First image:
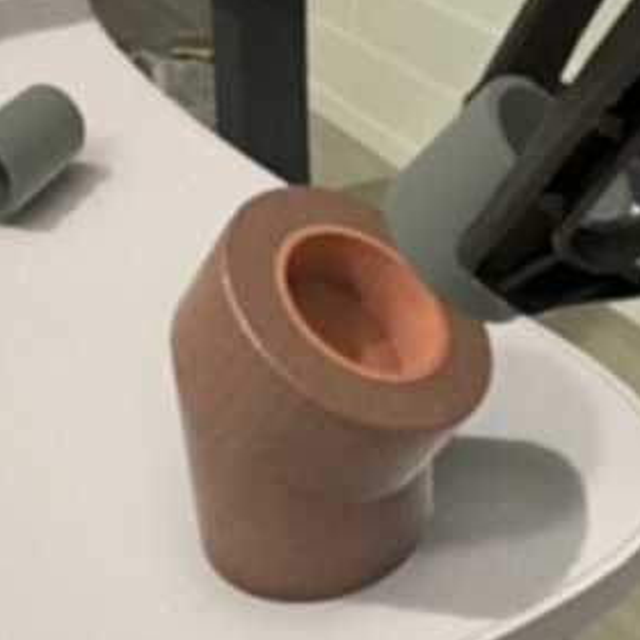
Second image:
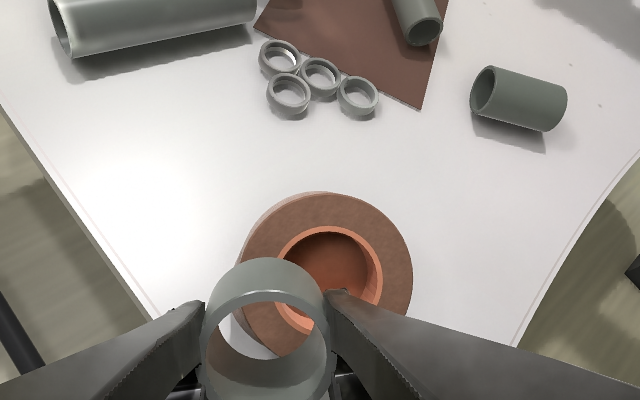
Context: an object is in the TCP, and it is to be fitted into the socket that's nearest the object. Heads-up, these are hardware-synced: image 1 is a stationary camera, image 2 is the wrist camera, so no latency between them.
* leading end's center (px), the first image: [458, 246]
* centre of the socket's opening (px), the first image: [363, 300]
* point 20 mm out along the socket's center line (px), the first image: [424, 222]
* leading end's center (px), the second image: [266, 313]
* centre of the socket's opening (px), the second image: [327, 282]
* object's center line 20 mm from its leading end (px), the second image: [266, 354]
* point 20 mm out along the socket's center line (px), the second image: [339, 298]
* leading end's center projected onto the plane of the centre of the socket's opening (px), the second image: [263, 283]
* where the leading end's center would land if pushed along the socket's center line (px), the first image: [350, 378]
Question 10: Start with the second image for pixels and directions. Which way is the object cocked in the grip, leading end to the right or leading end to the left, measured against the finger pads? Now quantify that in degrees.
0 deg
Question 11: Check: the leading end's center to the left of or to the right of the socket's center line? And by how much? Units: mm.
left, 18.4 mm
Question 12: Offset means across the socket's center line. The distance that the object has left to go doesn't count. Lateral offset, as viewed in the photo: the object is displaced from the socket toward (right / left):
Left
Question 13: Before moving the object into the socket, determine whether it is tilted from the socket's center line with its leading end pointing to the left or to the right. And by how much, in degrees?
right, 1 deg
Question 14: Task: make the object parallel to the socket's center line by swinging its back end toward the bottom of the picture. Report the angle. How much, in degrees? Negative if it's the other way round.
-7
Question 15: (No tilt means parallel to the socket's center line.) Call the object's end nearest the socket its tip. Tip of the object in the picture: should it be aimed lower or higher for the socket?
lower
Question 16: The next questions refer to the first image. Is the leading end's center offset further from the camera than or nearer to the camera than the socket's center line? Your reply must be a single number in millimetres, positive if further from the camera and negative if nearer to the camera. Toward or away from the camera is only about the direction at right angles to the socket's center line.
-17.3
